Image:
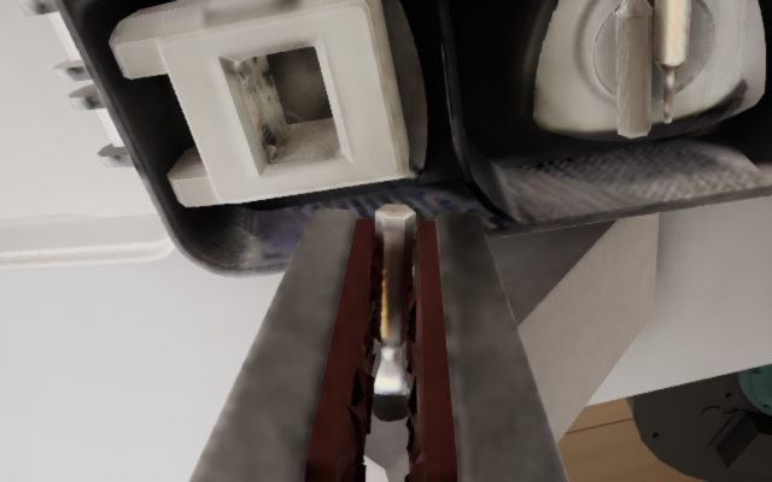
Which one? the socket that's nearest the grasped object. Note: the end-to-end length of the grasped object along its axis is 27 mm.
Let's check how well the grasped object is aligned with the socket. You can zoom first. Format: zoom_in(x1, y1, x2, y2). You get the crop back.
zoom_in(180, 200, 450, 470)
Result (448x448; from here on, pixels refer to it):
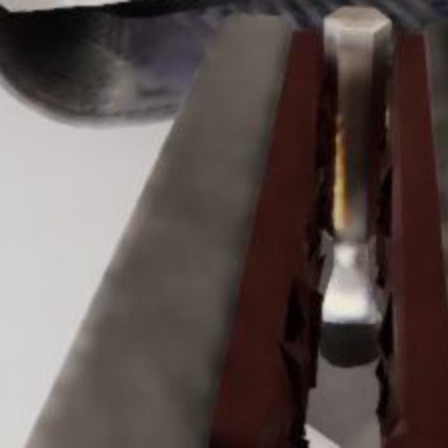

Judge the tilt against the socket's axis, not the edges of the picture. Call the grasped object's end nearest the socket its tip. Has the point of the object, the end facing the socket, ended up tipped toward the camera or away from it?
Toward the camera

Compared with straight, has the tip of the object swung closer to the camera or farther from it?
closer

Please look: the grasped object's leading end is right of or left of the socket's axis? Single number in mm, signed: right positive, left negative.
0

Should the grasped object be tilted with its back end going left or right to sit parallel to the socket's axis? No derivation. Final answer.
left

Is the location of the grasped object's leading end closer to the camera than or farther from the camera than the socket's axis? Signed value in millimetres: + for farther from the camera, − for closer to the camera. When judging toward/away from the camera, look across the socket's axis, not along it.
0

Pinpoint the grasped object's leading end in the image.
x=349, y=320

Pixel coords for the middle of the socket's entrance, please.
x=354, y=336

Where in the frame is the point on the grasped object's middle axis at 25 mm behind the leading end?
x=357, y=47

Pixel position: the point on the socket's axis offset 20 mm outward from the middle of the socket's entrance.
x=300, y=149

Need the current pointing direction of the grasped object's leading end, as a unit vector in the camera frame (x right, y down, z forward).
[-0.02, 0.88, 0.47]

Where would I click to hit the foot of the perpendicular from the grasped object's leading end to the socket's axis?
x=349, y=321

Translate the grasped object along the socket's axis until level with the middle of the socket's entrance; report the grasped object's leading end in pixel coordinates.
x=353, y=335

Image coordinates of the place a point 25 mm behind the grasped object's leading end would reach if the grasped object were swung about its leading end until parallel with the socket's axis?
x=277, y=70
